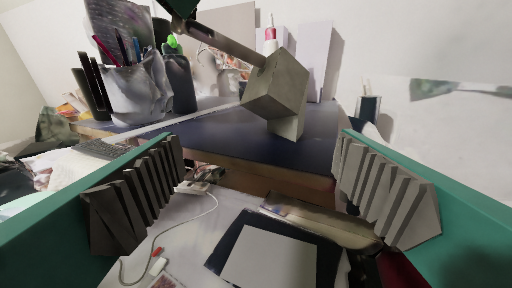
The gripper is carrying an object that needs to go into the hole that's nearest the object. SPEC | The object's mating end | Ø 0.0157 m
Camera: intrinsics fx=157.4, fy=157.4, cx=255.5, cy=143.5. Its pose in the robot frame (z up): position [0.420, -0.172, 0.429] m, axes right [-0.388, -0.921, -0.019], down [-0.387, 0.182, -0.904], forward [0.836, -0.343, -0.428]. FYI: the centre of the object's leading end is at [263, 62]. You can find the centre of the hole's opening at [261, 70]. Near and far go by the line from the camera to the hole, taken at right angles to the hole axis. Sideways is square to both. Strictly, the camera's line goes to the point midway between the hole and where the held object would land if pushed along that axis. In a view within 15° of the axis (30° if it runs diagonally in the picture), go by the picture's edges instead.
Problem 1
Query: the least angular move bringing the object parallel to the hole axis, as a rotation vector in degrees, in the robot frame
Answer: [12, 0, 0]

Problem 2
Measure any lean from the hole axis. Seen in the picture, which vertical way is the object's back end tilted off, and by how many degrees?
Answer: Down, 11°

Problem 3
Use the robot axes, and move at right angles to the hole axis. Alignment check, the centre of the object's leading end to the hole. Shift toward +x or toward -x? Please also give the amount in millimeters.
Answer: Hard to tell from this view: somewhere between 1 mm -x and 13 mm +x. I'd look again from closer, or from another side.

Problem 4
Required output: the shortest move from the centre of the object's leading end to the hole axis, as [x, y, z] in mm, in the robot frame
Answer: [3.7, 4.2, -6.4]

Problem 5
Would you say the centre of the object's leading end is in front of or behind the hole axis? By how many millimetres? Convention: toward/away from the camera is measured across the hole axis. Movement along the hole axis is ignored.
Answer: Can't tell exactly from this view: somewhere between 14 mm in front and 2 mm behind. I'd look again from closer, or from another side.
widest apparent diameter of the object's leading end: 14 px
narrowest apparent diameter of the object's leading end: 5 px
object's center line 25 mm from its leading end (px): [246, 54]
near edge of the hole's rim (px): [263, 71]
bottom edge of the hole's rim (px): [257, 75]
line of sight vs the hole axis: 69 degrees
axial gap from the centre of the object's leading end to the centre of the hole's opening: 4 mm
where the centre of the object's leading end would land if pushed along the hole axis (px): [265, 64]
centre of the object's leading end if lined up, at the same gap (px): [259, 68]
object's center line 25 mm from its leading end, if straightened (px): [247, 50]
